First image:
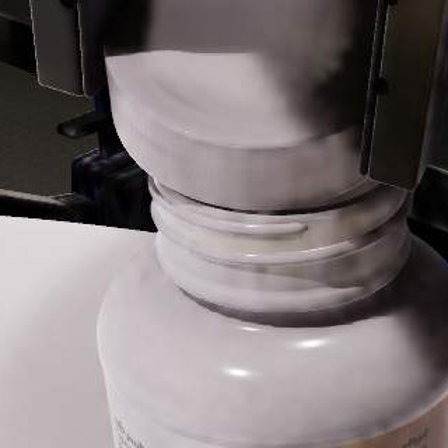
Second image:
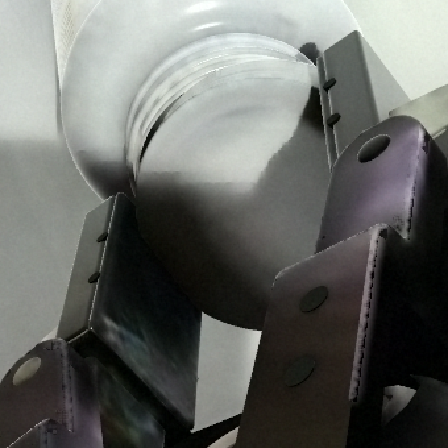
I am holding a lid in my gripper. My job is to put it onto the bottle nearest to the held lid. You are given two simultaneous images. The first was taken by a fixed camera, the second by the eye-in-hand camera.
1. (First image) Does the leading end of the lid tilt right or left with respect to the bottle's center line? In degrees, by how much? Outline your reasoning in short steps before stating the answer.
Leading end at [262, 100]
10 mm back along its center line: [260, 41]
If it were straight, that would be at [258, 27]
The difference has a component of 0.7 px right
At about 7.78 px/mm, that's 0.7 / 7.78 = 0.1 mm
Its tail end leans asin(0.1 / 10) = 1° that way, so its leading end points left
=> 1° left
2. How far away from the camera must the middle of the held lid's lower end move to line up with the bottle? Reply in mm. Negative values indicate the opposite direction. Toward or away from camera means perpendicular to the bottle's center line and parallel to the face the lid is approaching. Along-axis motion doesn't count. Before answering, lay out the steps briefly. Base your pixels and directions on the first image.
The first image: leading end at [262, 100], bottle at [281, 155]
The second image: leading end at [275, 185], bottle at [245, 171]
Let g be the gap along the axis, d the offset away from the first image's camera, and s the offset to the right in the first image
s ≈ -2.3 mm
In the first image it looks 7.4 mm out along the axis: 0.9 g + 0.43 d = 7.4
In the second image it looks 3.4 mm across the axis (right is positive): 0.65 d - 0.76 s = 3.4
Solving: g = 7.0 mm, d = 2.5 mm
=> -2.5
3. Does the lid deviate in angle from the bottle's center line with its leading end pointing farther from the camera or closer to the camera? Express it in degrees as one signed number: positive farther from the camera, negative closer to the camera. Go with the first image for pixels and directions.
20
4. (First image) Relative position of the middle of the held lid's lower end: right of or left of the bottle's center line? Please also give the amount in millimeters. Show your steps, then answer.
Leading end at [262, 100], bottle at [281, 155]
Gap along the axis ≈ 7.0 mm
Pushed straight on, it lands at [264, 147]
Its miss has a component of 17.0 px left
Scale that way ≈ 7.26 px/mm
Offset = 17.0 / 7.26 = 2.3 mm
=> 2.3 mm left
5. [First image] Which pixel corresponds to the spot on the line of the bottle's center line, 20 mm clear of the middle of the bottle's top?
[276, 10]
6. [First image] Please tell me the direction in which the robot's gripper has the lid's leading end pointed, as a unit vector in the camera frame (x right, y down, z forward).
[-0.07, 0.53, 0.84]
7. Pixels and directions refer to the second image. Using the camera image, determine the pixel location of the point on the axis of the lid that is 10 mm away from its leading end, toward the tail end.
[267, 207]
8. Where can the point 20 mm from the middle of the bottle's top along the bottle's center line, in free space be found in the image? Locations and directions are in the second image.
[269, 234]
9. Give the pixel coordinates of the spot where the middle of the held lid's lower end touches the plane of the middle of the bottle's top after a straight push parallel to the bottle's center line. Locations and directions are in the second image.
[266, 165]
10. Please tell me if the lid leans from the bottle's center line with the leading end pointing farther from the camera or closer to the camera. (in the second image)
Farther
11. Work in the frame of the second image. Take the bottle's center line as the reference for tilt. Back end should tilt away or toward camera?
away
